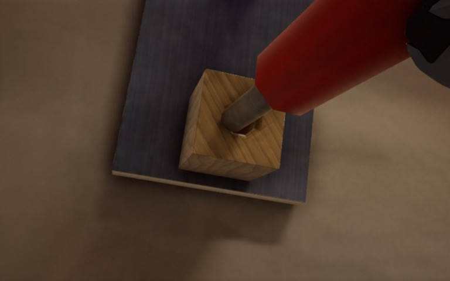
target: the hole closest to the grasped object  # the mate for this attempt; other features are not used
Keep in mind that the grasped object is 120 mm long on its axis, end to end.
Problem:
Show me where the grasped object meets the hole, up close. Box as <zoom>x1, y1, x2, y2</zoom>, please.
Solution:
<zoom>170, 80, 280, 190</zoom>
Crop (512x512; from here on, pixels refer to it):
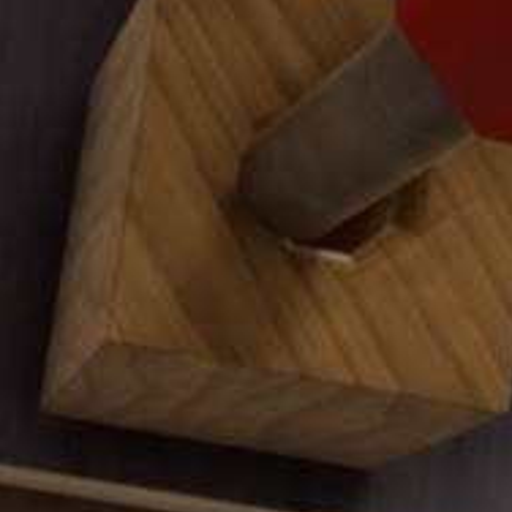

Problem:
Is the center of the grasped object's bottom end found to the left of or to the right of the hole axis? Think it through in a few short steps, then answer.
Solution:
Leading end at (291, 184), hole at (337, 178)
Gap along the axis ≈ 1.0 mm
Pushed straight in, it lands at (288, 187)
Its miss has a component of 49.6 px to the left
Scale that way ≈ 13.35 px/mm
Offset = 49.6 / 13.35 = 3.7 mm
So: left

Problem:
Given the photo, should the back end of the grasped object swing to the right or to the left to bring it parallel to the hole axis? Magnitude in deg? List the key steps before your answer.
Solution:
Leading end at (291, 184)
30 mm back along its center line: (467, 55)
If it were straight, that would be at (421, 55)
The difference has a component of 47.6 px to the right
At about 16.4 px/mm, that's 47.6 / 16.4 = 2.9 mm
Its back end leans asin(2.9 / 30) = 6° that way, so its leading end points to the left
So: 6° left

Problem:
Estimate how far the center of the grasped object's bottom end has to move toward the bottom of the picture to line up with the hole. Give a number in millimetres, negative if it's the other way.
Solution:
-1.0

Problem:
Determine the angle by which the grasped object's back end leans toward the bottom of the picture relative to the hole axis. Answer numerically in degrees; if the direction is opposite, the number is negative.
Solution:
0
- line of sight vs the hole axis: 22°
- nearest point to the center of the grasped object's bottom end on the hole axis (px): (341, 174)
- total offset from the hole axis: 3.8 mm
